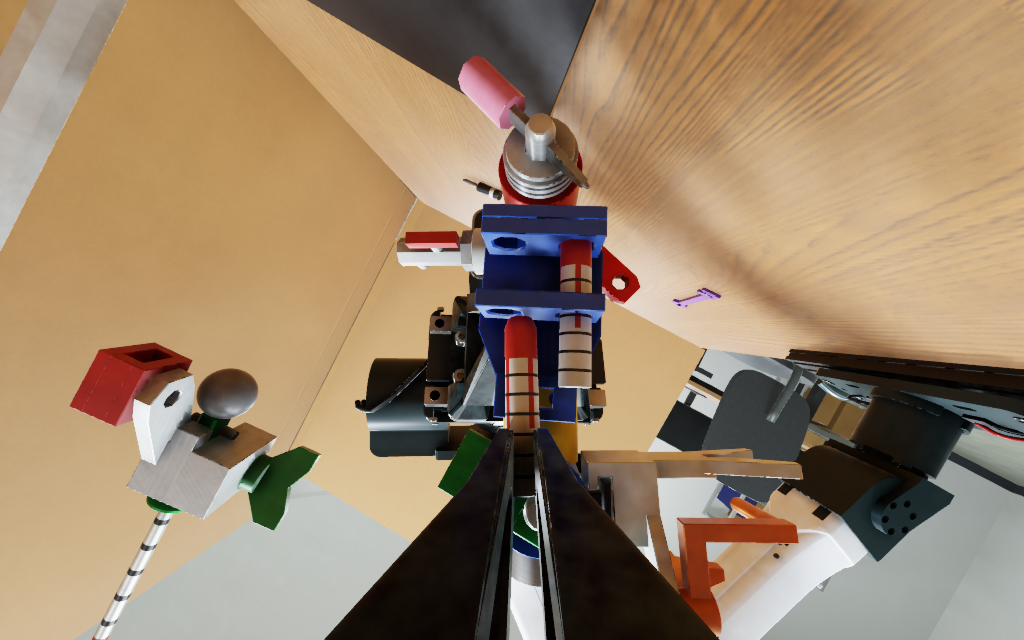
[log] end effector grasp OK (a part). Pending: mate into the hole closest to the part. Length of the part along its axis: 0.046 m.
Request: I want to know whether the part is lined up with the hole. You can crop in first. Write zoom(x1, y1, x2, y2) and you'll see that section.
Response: zoom(450, 240, 630, 420)
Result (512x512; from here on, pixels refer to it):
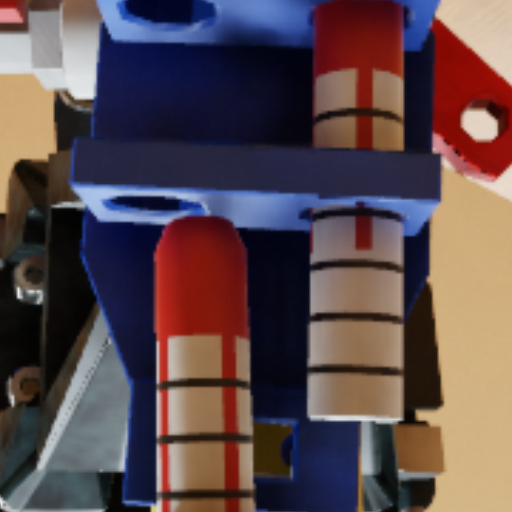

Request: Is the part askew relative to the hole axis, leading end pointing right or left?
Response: Left

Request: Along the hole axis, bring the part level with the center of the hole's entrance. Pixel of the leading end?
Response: (200, 204)

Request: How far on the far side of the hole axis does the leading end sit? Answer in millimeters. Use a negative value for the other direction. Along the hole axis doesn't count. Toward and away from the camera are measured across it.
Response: -2.0

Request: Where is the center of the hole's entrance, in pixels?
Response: (155, 206)

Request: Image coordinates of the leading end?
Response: (199, 223)

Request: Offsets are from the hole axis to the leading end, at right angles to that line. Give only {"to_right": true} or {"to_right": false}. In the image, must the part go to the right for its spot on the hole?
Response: {"to_right": false}

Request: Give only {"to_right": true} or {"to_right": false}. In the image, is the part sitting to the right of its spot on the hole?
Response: {"to_right": true}

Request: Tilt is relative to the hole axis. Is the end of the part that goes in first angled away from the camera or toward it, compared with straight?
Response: away

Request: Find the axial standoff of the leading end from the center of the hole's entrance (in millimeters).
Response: 1.9 mm

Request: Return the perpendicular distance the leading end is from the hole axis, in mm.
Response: 5.0 mm
